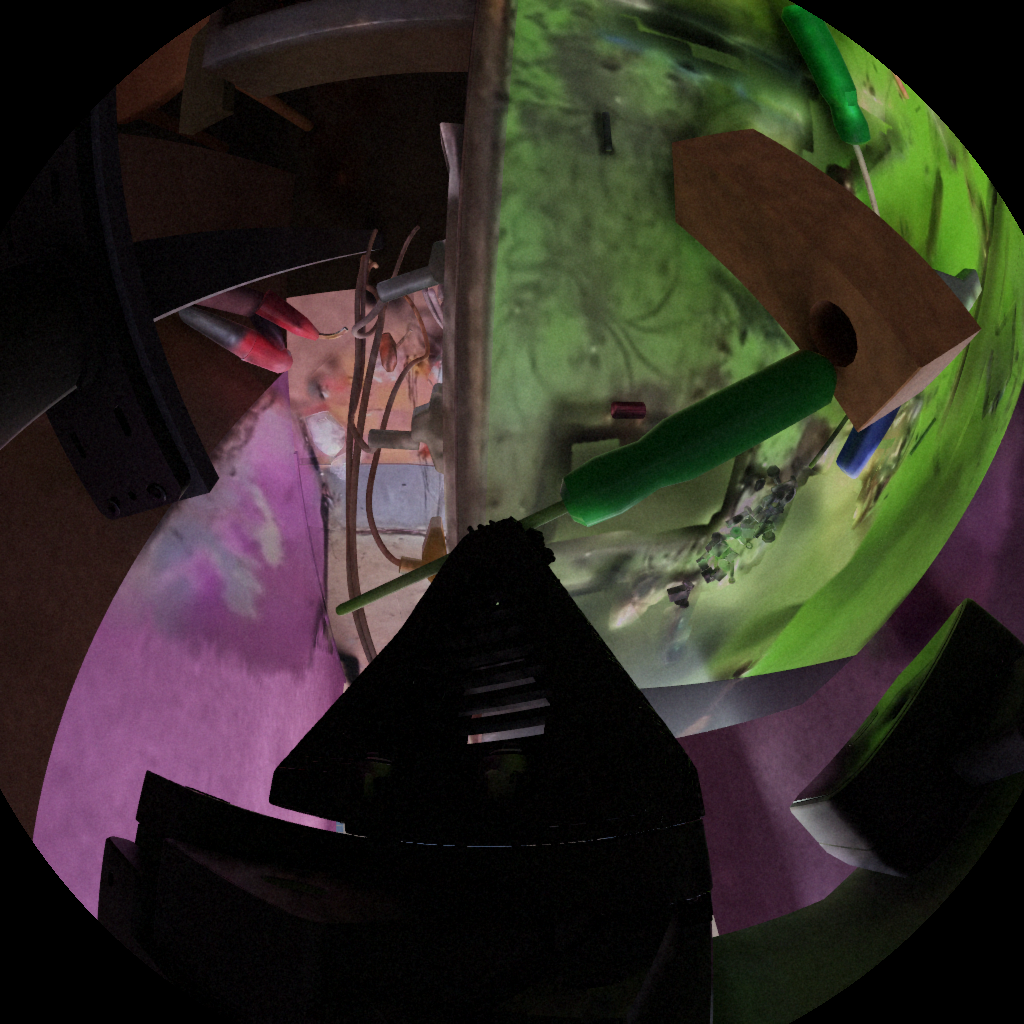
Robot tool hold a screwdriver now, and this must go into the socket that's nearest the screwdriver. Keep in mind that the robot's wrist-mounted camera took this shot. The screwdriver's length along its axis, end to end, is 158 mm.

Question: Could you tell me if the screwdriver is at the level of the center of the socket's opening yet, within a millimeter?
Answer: Yes
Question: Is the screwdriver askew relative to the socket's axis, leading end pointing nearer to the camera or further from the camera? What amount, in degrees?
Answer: 1° nearer
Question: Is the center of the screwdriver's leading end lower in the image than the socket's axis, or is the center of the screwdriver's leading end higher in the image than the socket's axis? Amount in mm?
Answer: 8.1 mm lower
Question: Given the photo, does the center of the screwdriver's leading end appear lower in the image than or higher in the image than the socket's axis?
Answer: Lower
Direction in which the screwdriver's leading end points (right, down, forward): [0.87, -0.44, -0.20]
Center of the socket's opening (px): (832,334)
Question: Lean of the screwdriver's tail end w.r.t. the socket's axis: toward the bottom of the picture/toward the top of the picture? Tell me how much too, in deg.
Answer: 1° down
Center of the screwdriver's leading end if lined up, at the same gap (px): (830,334)
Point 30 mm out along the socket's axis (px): (750,371)
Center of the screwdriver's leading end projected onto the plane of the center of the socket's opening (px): (826,370)
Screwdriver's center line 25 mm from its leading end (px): (761,404)
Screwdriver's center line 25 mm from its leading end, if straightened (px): (762,403)
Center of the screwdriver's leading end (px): (825,371)
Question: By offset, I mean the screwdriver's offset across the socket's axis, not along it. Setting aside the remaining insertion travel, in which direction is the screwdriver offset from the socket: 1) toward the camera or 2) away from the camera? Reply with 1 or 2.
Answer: 2
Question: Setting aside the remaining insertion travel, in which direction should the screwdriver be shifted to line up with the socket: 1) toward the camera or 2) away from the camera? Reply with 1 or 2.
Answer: 1
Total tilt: 1°
